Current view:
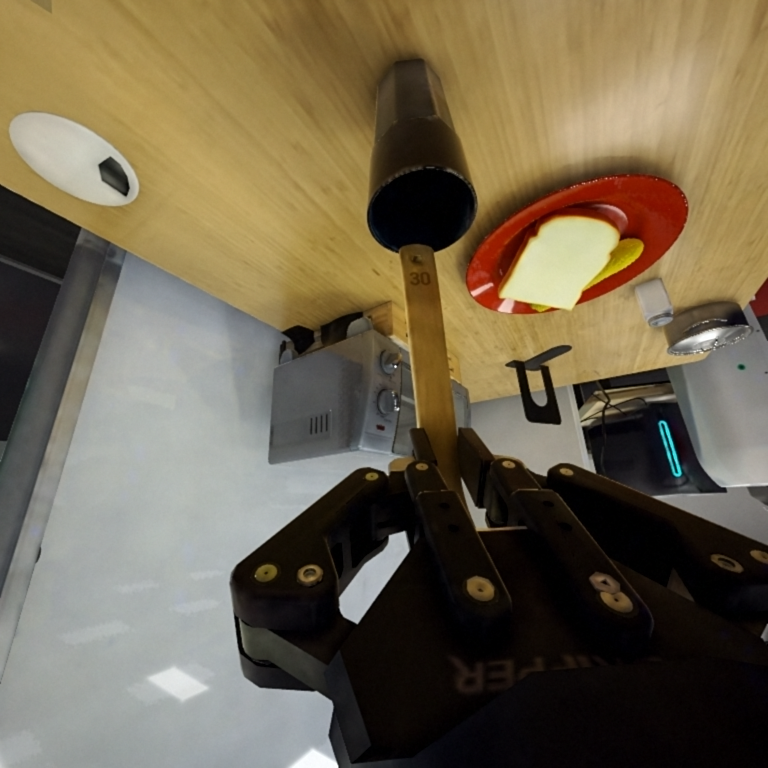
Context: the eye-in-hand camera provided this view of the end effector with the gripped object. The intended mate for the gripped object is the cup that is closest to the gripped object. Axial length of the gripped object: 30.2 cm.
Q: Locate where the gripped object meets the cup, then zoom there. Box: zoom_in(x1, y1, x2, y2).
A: zoom_in(300, 90, 590, 380)
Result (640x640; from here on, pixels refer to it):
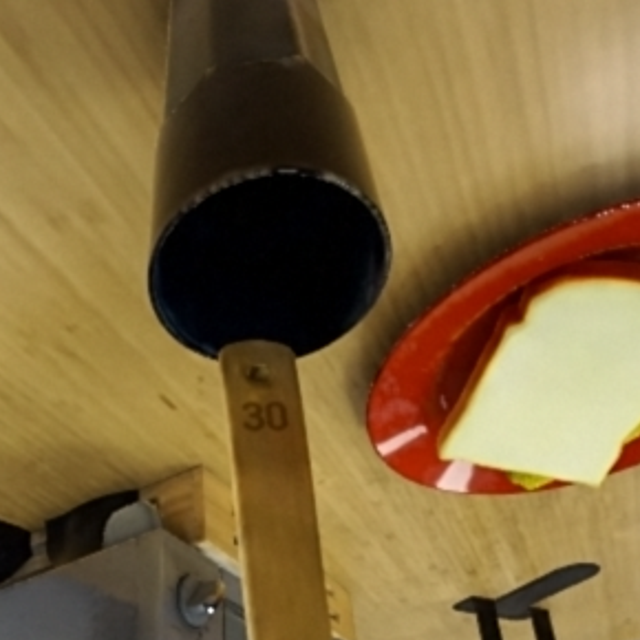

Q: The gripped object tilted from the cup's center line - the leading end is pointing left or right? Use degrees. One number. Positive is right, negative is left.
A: -1

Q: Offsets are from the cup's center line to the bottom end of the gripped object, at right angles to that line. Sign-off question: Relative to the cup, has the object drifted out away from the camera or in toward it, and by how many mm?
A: Out away from the camera, 9.6 mm

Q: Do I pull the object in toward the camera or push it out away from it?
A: Pull it in toward the camera, 9.6 mm.

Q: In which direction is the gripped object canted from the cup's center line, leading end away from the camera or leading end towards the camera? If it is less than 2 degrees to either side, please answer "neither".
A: Away
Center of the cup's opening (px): (268, 282)
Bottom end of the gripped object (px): (253, 349)
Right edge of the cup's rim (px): (386, 263)
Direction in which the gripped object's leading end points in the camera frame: [-0.04, -0.89, 0.46]
